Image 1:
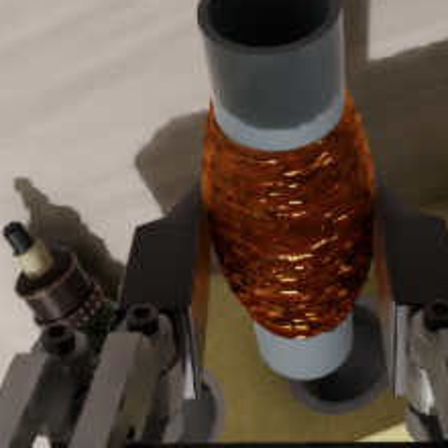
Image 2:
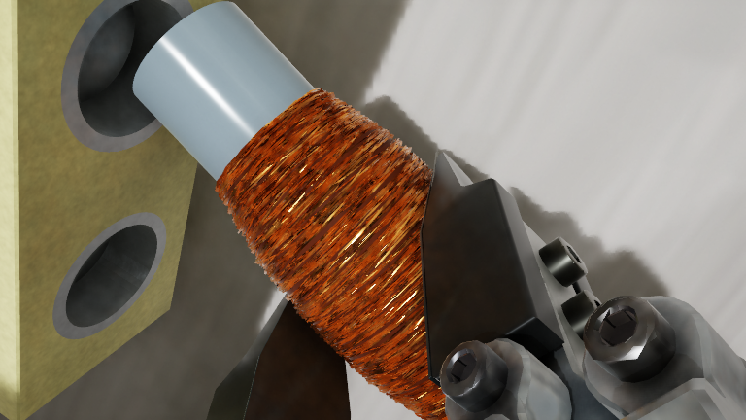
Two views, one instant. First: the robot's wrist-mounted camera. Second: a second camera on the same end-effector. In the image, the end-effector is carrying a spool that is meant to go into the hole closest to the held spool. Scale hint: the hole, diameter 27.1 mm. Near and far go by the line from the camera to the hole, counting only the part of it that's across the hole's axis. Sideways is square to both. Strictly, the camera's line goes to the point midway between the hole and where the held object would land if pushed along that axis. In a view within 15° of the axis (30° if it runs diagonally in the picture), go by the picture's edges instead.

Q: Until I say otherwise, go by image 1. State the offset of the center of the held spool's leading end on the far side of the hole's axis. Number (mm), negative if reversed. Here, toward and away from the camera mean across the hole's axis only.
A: 6.5

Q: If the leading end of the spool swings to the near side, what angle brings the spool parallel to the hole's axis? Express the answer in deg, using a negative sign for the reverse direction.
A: 10

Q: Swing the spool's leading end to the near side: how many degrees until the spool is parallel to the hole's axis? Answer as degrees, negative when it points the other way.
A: 10

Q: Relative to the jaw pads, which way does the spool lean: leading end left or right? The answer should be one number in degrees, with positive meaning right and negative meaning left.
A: 2

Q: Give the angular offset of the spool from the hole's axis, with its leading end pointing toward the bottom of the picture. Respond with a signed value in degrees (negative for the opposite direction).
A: 20

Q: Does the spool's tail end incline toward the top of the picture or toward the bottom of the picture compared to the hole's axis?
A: Up
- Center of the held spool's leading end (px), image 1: [305, 336]
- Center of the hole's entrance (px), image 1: [340, 351]
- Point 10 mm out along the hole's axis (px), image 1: [325, 336]
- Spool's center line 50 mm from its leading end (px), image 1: [292, 217]
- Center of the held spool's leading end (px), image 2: [188, 52]
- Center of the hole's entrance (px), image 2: [138, 71]
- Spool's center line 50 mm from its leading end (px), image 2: [374, 250]
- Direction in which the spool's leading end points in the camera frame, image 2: [-0.68, -0.73, -0.04]
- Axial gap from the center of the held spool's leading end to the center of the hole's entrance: 7.2 mm
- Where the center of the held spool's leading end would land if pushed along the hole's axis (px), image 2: [157, 36]
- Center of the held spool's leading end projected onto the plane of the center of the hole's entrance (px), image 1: [316, 346]

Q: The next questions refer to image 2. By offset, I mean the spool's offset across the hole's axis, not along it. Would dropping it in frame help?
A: Yes
